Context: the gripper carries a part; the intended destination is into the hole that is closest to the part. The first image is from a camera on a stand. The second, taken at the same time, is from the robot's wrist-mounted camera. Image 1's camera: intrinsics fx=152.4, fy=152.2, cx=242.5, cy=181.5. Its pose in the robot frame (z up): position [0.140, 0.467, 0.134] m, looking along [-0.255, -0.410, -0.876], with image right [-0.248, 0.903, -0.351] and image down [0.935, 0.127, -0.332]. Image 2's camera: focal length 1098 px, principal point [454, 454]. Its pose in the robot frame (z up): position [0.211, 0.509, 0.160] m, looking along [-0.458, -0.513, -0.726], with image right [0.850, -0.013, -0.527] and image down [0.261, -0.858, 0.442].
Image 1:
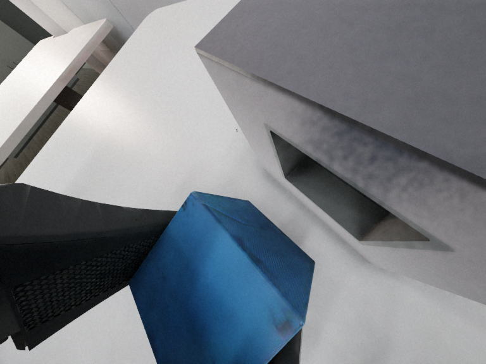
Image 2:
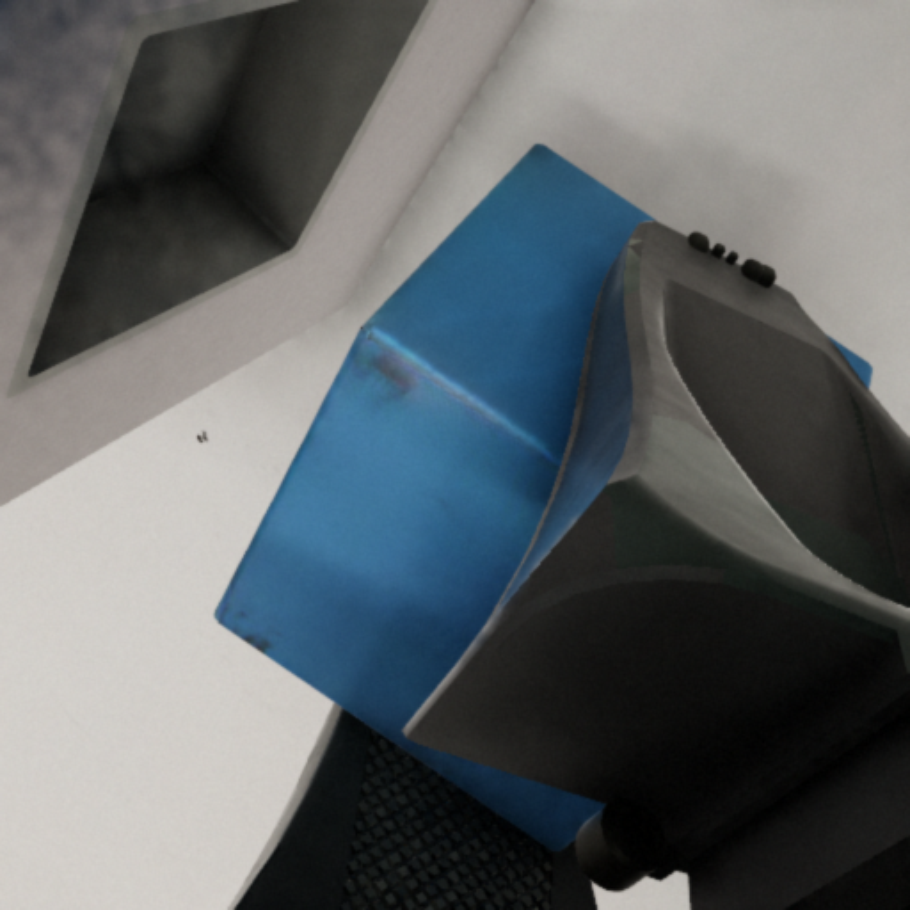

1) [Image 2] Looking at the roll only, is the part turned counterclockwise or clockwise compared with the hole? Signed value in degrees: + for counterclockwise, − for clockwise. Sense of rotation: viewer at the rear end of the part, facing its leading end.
-1.6

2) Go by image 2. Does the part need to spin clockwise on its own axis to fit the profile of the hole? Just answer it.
no

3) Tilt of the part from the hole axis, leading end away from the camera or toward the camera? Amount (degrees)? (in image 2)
toward, 4.8°

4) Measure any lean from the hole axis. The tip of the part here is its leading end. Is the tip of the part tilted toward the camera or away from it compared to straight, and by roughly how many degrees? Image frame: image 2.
Toward the camera, 4.8°

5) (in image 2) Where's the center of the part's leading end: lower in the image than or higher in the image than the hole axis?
lower

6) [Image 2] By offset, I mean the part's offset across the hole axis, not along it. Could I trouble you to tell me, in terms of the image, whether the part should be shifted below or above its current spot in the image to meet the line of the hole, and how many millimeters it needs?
Above, 5.8 mm

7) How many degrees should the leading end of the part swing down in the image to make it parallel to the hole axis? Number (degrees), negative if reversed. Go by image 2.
-10.8

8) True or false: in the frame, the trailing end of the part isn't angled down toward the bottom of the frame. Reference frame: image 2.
True
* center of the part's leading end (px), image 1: [263, 231]
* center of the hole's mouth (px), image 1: [320, 193]
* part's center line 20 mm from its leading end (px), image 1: [236, 264]
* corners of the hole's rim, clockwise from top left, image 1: [269, 129], [433, 241], [359, 241], [285, 178]
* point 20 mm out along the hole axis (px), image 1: [287, 224]
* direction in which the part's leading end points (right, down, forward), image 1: [0.59, -0.80, -0.15]
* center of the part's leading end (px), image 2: [376, 375]
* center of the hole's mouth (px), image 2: [238, 171]
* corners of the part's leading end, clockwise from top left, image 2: [538, 137], [386, 403], [208, 620], [358, 326]
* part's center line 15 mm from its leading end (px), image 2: [479, 444]
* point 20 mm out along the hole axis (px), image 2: [353, 284]
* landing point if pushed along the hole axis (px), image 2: [206, 205]
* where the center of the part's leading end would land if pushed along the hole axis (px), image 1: [312, 184]

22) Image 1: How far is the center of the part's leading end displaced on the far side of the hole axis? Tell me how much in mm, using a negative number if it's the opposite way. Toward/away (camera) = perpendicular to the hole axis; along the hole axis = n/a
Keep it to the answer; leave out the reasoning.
-2.9

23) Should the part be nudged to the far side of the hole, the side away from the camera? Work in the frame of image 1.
Yes

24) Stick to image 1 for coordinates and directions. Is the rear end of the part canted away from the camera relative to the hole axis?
yes

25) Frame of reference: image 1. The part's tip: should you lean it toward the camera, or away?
away
